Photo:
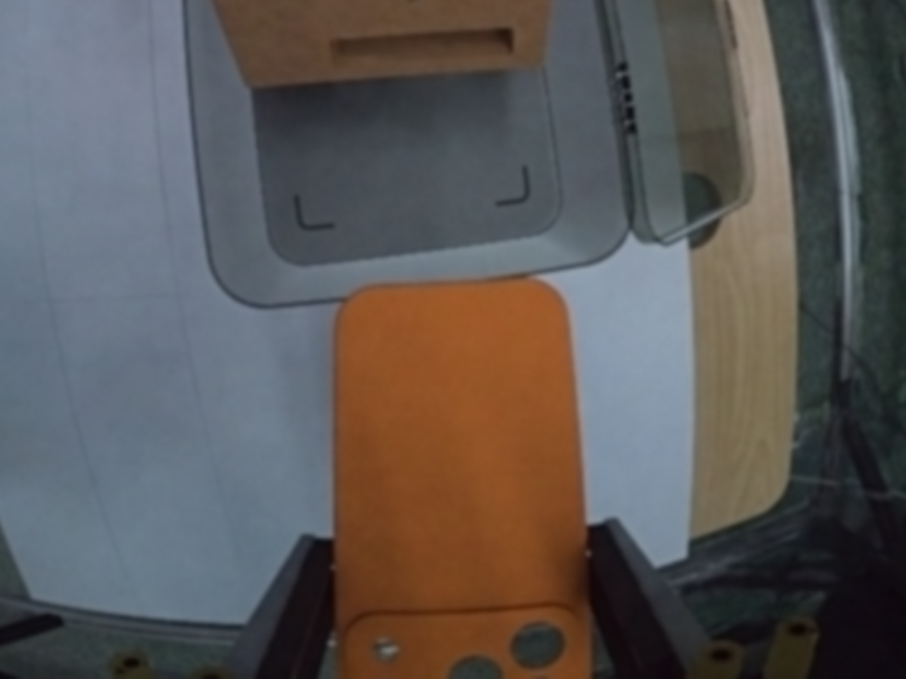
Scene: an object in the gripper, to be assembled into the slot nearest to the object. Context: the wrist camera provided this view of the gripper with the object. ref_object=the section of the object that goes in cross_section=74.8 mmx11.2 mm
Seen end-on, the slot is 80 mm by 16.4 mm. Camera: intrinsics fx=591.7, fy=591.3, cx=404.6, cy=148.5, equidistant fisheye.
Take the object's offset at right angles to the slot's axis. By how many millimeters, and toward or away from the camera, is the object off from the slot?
2.5 mm away from the camera.
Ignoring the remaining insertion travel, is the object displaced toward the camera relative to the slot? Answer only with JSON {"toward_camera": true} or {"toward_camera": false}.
{"toward_camera": false}
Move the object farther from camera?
No
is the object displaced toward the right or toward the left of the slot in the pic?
toward the right
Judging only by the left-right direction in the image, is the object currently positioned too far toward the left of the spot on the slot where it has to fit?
No
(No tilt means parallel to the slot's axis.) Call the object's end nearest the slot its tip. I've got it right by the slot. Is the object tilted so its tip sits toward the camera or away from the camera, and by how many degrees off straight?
Tip toward the camera, 7°
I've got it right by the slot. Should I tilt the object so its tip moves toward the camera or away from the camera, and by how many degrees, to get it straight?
Tip away from the camera, 7°
